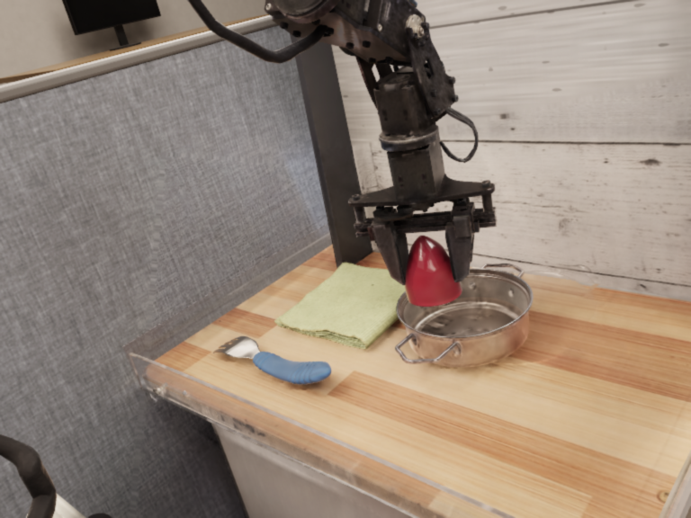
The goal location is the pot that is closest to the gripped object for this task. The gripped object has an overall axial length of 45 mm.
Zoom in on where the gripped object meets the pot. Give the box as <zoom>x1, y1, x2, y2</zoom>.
<zoom>260, 180, 550, 470</zoom>
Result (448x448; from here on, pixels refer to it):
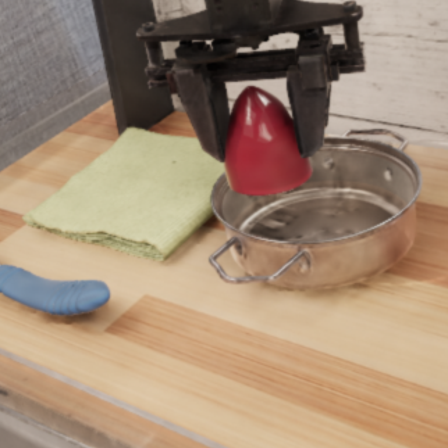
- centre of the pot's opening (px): [312, 185]
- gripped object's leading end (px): [269, 177]
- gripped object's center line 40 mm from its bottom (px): [257, 99]
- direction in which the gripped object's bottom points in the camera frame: [0.19, 0.92, 0.34]
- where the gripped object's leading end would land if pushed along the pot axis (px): [270, 181]
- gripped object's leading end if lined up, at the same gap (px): [311, 181]
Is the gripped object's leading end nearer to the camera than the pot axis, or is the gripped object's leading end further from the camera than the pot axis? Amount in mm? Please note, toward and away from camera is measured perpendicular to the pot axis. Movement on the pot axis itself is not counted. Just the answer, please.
further, 10 mm
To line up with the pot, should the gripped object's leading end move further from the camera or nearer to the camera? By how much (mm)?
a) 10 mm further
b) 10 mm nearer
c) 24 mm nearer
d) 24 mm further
b
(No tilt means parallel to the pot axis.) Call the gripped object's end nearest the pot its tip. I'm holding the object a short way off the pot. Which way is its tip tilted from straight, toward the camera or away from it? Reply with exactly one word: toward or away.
toward
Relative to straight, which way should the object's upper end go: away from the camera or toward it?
Its upper end should go toward the camera.
